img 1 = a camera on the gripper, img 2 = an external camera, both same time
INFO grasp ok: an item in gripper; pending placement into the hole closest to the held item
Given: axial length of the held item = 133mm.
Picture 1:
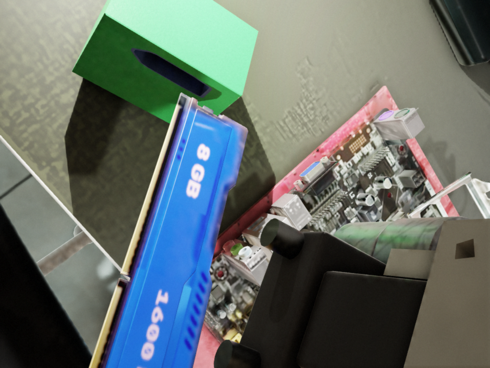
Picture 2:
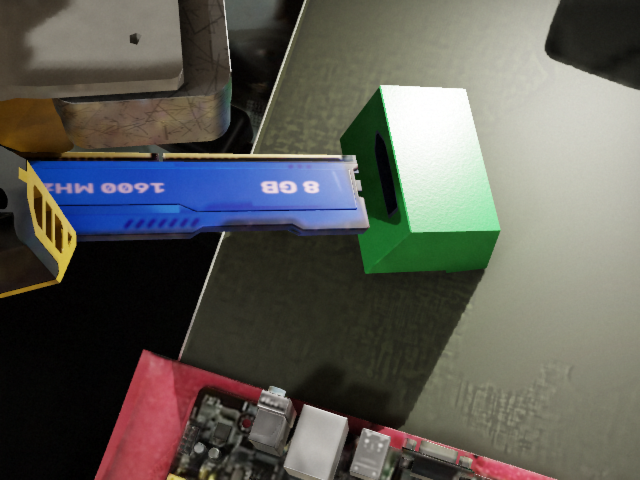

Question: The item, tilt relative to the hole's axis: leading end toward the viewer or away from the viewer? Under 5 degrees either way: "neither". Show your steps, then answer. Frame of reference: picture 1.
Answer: If it were straight, the item would be seen about 54° from end-on
It's seen about 54° from end-on
Its tail end leans 54 - 54 = 0°
Final answer: neither
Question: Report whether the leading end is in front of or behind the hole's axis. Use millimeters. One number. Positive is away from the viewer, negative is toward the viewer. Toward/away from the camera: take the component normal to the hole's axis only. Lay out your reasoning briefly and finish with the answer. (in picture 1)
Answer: Picture 1: leading end at (214, 112), hole at (170, 72)
Picture 2: leading end at (361, 192), hole at (384, 172)
Let g be the gap along the axis, d the offset away from picture 1's camera, and s the offset to the right in picture 1
s ≈ 23.1 mm
In picture 1 it looks 8.9 mm out along the axis: 0.78 g + 0.62 d - 0.04 s = 8.9
In picture 2 it looks 8.3 mm across the axis (down is positive): 0.69 d + 0.72 s = 8.3
Solving: g = 22.2 mm, d = -12.1 mm
Final answer: -12.1
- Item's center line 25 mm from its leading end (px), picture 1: (200, 161)
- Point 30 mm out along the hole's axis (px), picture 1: (152, 124)
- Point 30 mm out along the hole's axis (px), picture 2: (320, 171)
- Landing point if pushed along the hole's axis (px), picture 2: (411, 192)
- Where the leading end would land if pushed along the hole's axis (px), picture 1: (225, 72)
